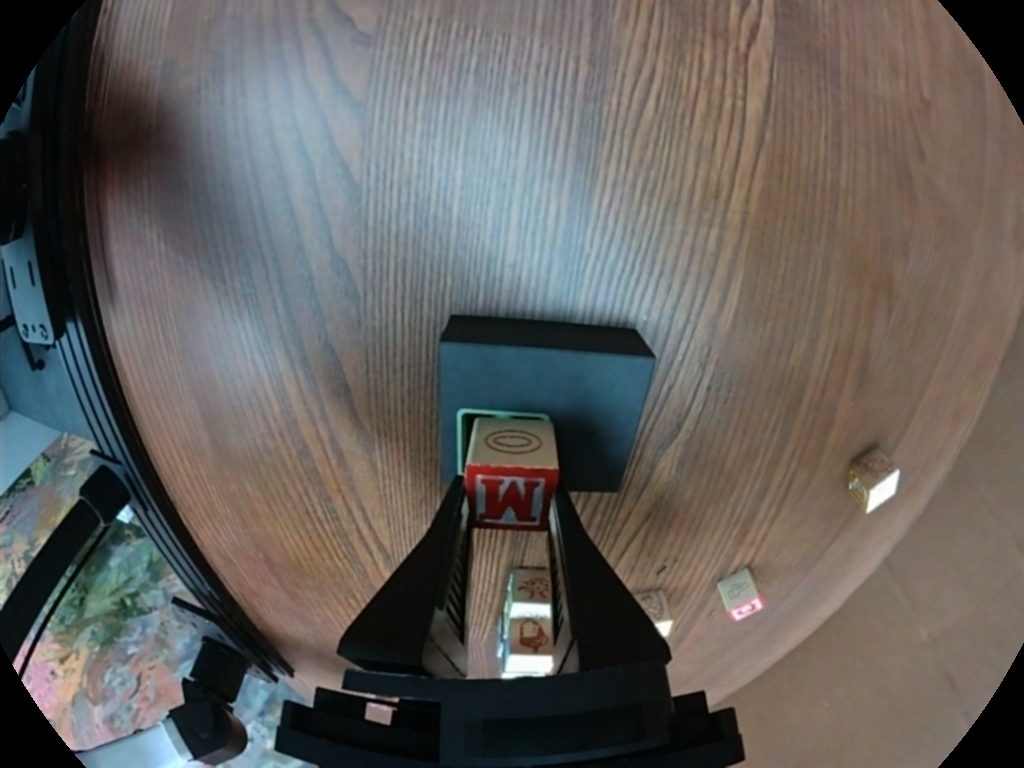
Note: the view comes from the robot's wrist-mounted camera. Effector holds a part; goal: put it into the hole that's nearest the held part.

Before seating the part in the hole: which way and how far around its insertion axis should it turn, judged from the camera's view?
clockwise 2°
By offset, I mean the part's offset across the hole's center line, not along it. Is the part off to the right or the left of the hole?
It's off to the right.
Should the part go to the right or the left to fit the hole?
It should go to the left.
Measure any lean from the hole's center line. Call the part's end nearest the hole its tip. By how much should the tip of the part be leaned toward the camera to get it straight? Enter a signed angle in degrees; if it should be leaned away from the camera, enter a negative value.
3°
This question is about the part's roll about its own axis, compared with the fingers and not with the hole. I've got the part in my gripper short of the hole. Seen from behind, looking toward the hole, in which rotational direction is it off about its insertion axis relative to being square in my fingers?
Clockwise
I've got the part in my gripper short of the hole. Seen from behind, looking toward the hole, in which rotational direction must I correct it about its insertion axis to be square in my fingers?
Counter-clockwise
